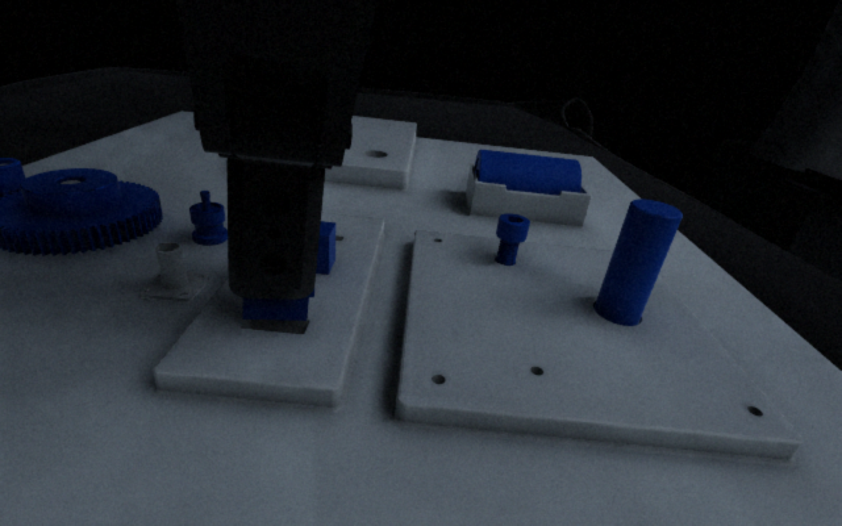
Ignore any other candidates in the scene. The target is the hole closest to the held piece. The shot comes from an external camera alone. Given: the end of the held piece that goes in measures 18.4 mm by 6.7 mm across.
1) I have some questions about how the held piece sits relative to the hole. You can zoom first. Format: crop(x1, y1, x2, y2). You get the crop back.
crop(210, 250, 350, 390)
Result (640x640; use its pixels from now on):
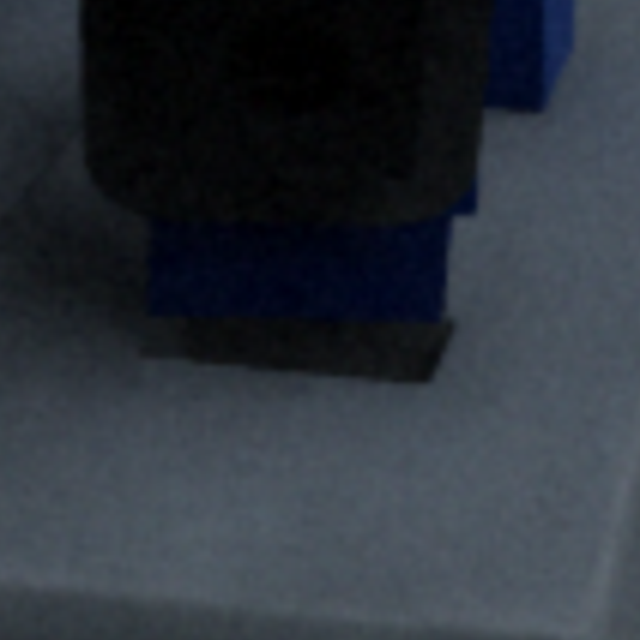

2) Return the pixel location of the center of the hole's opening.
(299, 336)

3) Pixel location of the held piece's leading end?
(301, 289)

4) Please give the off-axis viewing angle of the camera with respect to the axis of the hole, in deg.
53.7

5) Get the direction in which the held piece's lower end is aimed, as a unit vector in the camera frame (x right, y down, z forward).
[-0.18, 0.88, 0.44]

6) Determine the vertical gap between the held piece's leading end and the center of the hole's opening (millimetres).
4

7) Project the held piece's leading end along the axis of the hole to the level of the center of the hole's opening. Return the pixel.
(304, 336)

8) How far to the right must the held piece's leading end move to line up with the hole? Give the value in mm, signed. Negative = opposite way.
0

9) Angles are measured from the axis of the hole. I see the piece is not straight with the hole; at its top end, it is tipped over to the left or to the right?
It is tipped to the right.

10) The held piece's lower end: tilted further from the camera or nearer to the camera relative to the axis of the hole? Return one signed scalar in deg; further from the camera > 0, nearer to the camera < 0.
-0.1

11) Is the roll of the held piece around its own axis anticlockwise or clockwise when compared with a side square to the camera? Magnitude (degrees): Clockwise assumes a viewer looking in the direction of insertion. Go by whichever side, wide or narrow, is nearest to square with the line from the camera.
2.0° clockwise

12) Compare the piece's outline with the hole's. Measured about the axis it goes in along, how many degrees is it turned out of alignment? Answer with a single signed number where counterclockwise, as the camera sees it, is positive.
+12.9 degrees

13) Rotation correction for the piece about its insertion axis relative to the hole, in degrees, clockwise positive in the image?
+12.9
